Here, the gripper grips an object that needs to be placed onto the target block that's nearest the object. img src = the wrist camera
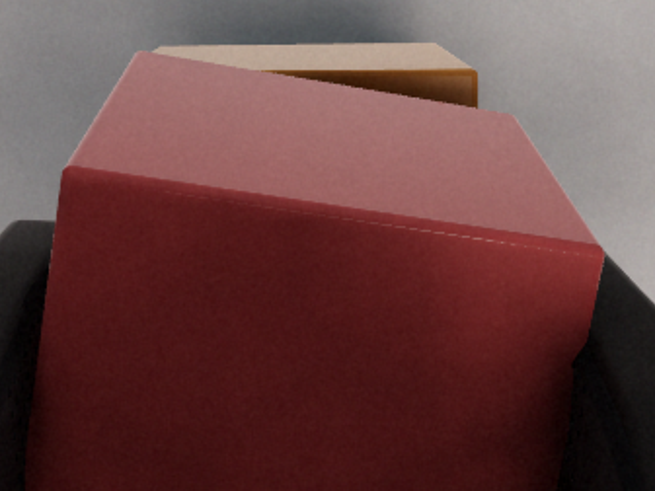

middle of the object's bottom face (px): (297, 262)
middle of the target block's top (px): (300, 247)
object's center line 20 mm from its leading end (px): (297, 342)
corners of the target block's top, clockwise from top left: (118, 69), (481, 67), (480, 422), (123, 424)
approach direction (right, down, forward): [0.00, -0.06, 1.00]
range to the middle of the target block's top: 14.7 cm
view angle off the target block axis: 13°
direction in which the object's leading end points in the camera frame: [0.01, -0.18, 0.98]

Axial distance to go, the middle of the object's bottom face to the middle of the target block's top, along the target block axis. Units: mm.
Hard to tell from nearly end-on: probably 2 to 18 mm. A look from the side would help.
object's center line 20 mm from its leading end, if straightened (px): (298, 316)
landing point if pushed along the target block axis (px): (296, 244)

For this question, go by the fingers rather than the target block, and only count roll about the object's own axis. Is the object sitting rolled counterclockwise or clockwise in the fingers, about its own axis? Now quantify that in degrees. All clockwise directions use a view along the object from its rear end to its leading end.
8° clockwise

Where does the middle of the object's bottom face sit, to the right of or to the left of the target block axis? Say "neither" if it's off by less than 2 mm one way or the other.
neither

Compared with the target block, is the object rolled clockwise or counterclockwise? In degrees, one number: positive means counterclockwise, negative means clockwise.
-9

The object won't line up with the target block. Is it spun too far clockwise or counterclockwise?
It's spun 9° too far clockwise.

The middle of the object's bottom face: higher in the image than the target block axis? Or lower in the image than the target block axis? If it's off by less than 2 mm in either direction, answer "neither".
neither

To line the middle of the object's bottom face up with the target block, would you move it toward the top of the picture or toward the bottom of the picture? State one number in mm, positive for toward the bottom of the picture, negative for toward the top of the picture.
0.4

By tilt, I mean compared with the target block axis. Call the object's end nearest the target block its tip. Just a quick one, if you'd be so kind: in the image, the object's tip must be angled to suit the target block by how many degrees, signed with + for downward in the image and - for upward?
+7°

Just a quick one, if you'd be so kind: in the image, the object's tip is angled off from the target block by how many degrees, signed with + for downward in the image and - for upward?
-7°
